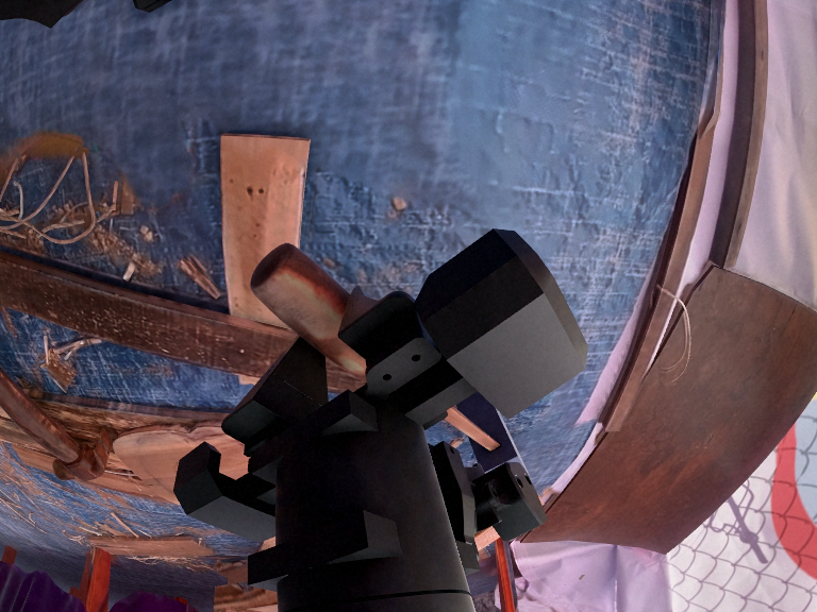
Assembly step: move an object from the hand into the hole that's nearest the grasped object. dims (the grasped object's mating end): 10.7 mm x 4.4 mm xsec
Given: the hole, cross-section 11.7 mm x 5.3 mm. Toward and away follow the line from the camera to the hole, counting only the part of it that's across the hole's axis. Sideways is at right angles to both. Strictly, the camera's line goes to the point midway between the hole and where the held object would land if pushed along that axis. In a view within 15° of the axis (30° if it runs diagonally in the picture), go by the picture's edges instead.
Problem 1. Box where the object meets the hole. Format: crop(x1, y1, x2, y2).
crop(430, 400, 540, 510)
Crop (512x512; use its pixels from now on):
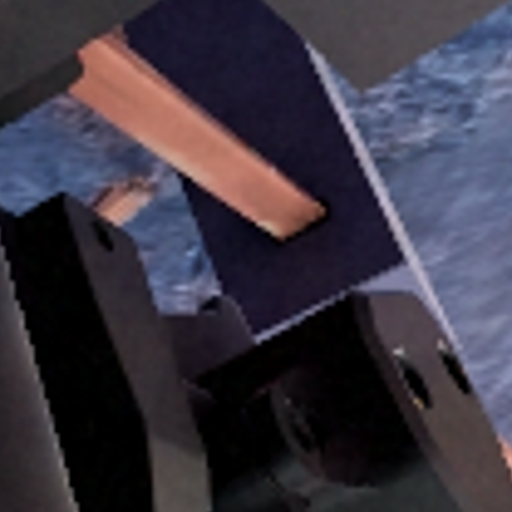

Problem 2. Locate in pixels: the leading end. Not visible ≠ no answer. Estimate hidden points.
[303, 224]

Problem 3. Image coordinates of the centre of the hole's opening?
[300, 221]

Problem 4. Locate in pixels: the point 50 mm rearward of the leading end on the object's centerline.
[187, 133]

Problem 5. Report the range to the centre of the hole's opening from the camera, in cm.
35.7 cm

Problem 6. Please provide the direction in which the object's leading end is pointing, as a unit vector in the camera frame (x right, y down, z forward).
[0.57, 0.59, 0.58]

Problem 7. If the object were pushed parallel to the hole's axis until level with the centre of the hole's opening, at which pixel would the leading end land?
[306, 229]

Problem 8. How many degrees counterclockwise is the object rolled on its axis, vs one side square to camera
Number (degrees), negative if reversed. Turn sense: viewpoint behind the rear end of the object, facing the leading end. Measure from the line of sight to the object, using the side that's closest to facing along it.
-24

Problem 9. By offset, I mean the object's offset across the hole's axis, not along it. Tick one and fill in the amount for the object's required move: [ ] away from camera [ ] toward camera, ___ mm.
Away from camera, 2 mm

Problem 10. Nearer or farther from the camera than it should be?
nearer

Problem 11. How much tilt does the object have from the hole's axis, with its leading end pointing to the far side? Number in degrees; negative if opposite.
2

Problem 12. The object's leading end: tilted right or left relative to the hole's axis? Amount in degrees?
Right, 9°
